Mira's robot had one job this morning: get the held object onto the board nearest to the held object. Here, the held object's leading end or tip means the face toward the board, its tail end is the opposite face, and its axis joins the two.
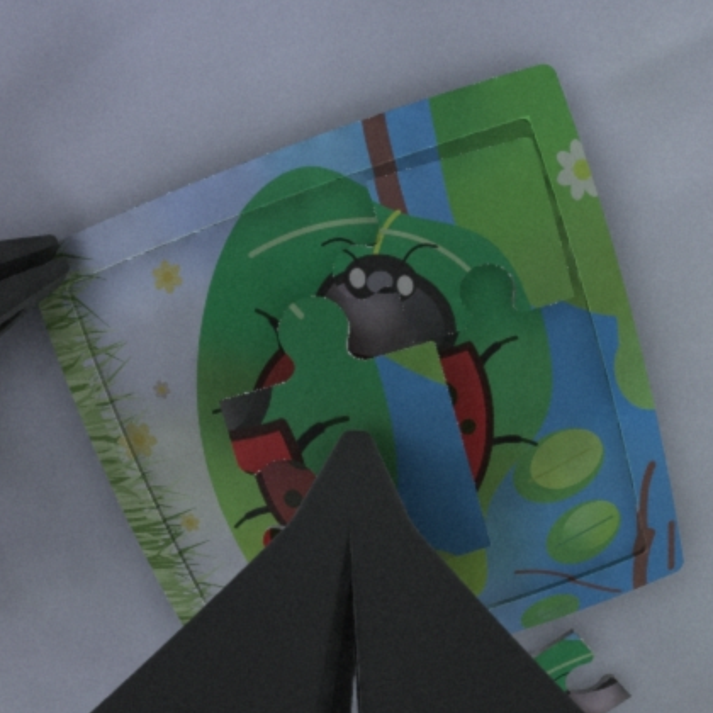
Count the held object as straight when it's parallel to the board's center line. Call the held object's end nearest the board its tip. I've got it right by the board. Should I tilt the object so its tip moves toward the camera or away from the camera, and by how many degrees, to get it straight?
Tip toward the camera, 12°

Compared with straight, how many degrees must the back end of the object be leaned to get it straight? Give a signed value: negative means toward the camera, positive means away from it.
+12°

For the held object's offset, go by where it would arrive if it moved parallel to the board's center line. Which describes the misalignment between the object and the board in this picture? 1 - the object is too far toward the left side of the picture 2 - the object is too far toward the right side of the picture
1

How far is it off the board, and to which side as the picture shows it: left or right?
1 mm to the left

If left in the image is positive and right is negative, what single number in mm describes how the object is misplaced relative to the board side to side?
+1 mm

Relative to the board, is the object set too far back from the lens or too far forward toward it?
Too far forward toward the lens, 6 mm.
